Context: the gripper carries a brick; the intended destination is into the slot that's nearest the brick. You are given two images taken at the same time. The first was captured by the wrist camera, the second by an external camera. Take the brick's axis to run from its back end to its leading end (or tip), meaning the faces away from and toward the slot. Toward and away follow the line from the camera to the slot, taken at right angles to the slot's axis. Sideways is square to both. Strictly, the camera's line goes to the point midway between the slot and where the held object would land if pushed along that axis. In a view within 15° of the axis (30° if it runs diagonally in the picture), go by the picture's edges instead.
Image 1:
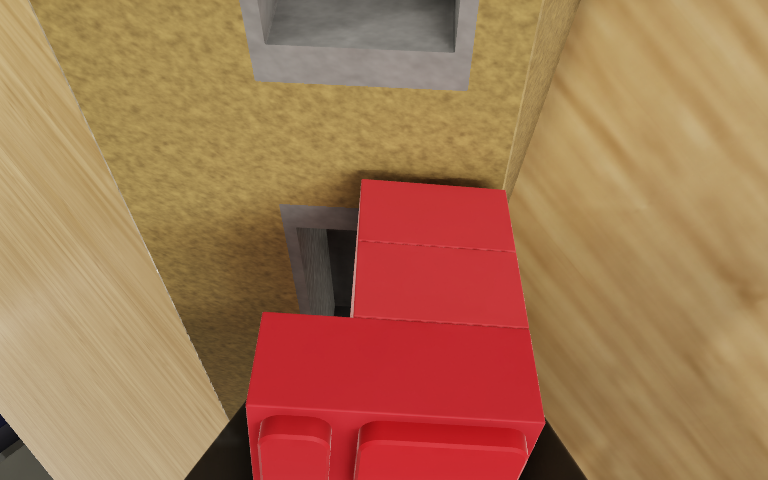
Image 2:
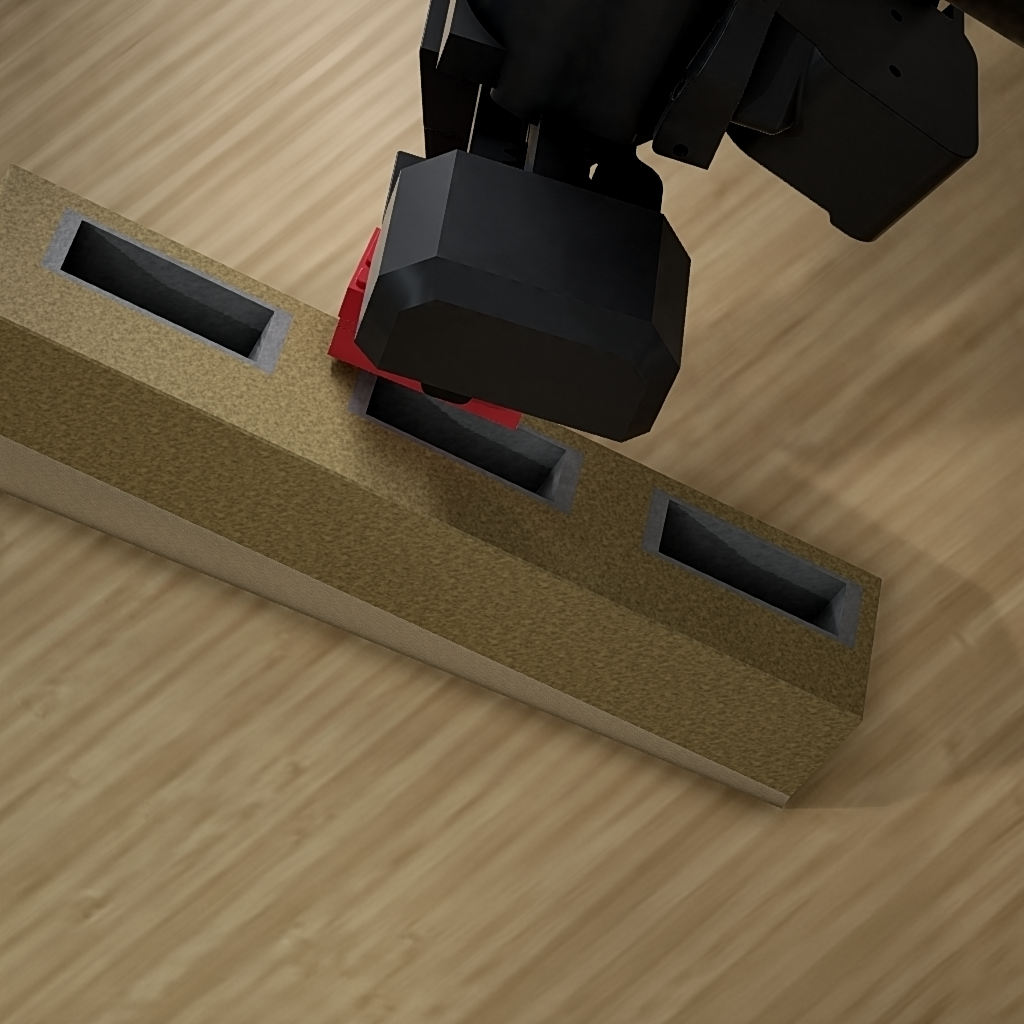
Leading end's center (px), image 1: [409, 321]
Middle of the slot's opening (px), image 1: [369, 327]
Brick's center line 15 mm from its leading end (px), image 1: [410, 421]
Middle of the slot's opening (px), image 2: [467, 432]
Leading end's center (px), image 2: [429, 372]
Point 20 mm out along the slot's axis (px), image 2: [502, 381]
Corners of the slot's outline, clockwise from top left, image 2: [381, 362], [566, 450], [553, 502], [365, 413]
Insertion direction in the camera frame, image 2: [-0.42, 0.57, 0.70]
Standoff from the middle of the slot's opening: 6.7 mm
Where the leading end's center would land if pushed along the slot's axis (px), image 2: [418, 389]
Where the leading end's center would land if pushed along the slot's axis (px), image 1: [411, 279]
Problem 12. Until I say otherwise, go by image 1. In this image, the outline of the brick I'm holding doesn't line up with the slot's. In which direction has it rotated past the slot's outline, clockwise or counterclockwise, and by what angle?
Clockwise, 5°.
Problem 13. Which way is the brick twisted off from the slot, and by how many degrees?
Clockwise, 5°
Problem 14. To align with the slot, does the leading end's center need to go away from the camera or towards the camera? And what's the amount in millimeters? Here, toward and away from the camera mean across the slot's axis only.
14.7 mm away
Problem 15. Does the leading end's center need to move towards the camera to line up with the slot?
No
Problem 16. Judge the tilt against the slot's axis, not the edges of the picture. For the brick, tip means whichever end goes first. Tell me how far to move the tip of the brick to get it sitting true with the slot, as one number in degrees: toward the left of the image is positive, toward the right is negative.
-3°
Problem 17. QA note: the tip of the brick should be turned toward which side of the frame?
Right
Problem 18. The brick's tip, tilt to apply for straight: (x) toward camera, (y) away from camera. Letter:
x
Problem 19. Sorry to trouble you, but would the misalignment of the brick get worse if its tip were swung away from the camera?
Yes
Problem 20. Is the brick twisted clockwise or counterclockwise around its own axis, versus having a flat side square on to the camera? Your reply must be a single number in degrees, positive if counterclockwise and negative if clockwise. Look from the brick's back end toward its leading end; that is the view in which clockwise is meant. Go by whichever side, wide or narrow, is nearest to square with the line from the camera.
-7
